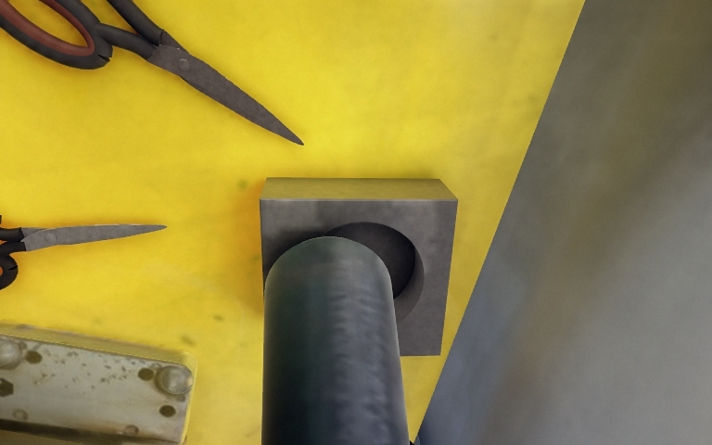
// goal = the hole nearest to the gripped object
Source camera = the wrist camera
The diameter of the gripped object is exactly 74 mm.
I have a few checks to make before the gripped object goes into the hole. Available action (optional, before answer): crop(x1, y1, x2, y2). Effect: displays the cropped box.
crop(130, 65, 510, 445)
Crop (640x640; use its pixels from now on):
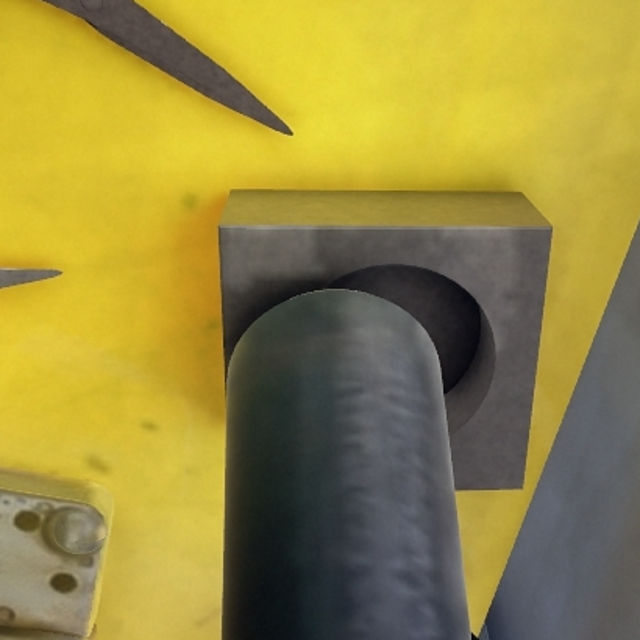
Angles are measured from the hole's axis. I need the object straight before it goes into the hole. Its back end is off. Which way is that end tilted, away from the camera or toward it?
Away from the camera.
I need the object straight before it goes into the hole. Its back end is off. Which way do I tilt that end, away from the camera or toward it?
Toward the camera.
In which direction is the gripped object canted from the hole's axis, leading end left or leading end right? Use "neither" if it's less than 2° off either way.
neither
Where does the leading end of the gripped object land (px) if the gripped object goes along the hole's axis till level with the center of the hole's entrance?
[334, 369]
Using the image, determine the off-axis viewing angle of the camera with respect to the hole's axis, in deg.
29°
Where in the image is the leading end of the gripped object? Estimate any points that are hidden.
[334, 376]
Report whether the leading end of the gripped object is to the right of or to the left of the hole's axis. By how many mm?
Left, 20 mm
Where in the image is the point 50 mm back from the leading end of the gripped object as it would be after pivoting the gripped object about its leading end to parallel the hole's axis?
[339, 460]
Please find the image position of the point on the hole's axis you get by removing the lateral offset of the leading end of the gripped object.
[391, 371]
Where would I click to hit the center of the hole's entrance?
[390, 364]
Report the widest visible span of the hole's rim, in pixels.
214 px
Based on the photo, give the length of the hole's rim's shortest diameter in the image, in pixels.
190 px
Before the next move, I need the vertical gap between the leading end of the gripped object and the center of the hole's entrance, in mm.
5 mm
